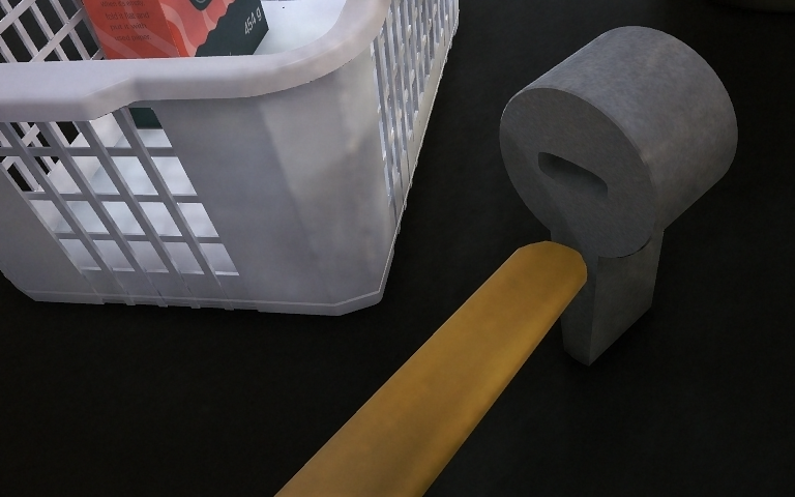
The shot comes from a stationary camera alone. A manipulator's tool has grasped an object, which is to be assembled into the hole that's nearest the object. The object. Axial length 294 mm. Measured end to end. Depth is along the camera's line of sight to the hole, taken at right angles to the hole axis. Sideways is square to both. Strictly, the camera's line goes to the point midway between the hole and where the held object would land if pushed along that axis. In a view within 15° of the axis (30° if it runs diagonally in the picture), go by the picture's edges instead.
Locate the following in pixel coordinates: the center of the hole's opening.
(571, 176)
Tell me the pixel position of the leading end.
(561, 253)
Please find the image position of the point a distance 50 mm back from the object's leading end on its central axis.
(460, 372)
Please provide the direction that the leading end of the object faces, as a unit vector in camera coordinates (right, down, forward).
[0.58, -0.52, 0.63]
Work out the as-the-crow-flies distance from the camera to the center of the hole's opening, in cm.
20.9 cm
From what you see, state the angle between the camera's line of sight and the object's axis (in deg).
43 degrees
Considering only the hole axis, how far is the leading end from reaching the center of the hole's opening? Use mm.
13.4 mm
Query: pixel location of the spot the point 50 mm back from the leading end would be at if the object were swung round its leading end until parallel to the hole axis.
(422, 370)
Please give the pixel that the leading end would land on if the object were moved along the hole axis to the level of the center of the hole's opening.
(593, 226)
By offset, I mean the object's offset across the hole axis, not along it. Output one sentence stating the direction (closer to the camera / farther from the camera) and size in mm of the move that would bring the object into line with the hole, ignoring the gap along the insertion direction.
Move it 6.9 mm closer to the camera.
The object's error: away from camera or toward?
Away from the camera.
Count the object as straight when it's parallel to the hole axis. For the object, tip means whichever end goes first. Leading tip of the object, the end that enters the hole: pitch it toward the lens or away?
Toward the lens
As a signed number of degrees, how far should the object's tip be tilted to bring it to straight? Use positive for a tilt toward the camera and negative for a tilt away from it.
+15°
